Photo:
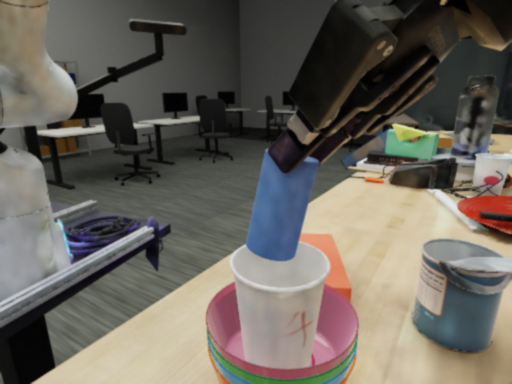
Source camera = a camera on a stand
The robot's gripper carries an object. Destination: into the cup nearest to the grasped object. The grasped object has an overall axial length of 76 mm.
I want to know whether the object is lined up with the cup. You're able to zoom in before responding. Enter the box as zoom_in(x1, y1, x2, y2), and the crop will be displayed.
zoom_in(160, 130, 360, 330)
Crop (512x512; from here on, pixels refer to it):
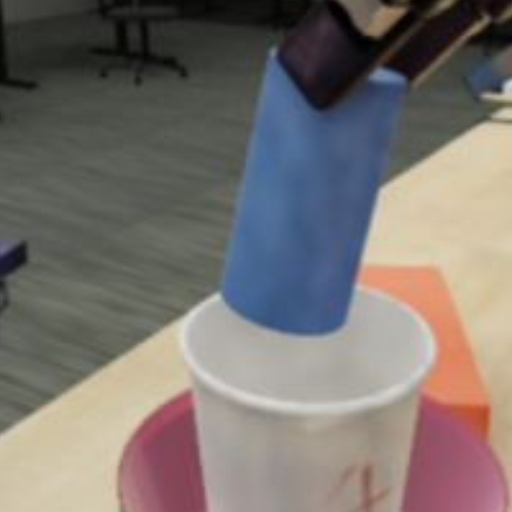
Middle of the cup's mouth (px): (305, 333)
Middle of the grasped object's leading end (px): (282, 303)
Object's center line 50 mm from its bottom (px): (321, 149)
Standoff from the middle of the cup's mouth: 7 mm
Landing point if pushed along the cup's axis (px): (282, 323)
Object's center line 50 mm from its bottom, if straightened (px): (284, 146)
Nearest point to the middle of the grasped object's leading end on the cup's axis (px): (306, 312)

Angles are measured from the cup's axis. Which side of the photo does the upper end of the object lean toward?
The right.

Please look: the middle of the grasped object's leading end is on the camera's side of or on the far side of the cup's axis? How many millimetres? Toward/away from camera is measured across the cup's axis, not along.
Far side, 6 mm

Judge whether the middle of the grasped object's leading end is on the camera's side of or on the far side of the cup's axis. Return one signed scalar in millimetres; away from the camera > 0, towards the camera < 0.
6
